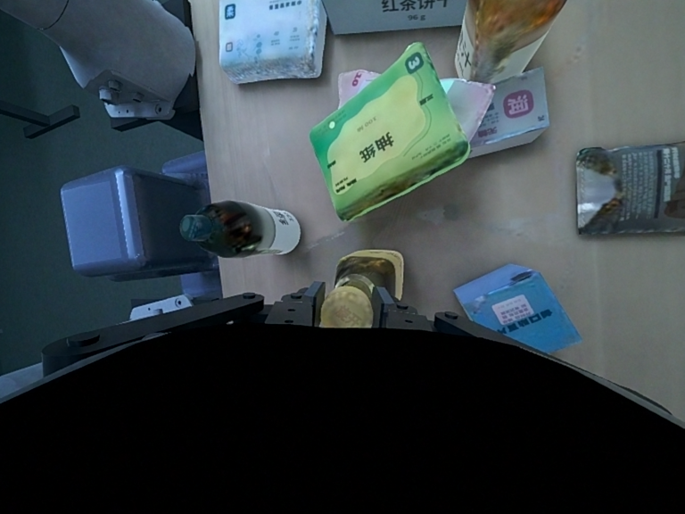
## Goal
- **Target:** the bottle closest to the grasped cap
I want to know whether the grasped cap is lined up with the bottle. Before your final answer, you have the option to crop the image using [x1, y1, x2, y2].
[290, 260, 410, 380]
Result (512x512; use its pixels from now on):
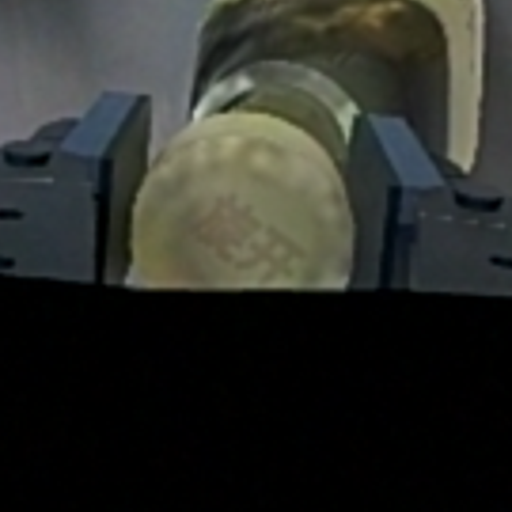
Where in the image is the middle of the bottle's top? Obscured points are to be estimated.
[259, 171]
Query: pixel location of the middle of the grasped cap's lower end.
[242, 208]
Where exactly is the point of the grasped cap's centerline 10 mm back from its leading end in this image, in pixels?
[239, 233]
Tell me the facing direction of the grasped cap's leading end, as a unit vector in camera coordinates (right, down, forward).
[0.06, -0.12, 0.99]
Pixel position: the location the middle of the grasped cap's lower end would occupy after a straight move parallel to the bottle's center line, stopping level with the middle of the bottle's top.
[293, 157]
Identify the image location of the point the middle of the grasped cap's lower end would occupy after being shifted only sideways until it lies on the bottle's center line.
[202, 224]
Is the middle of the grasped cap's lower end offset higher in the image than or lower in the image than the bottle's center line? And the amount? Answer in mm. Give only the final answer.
2.9 mm higher
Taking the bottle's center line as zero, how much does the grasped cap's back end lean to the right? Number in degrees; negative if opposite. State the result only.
13.7
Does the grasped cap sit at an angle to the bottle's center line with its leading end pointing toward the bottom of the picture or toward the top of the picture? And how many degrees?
2.7 degrees up
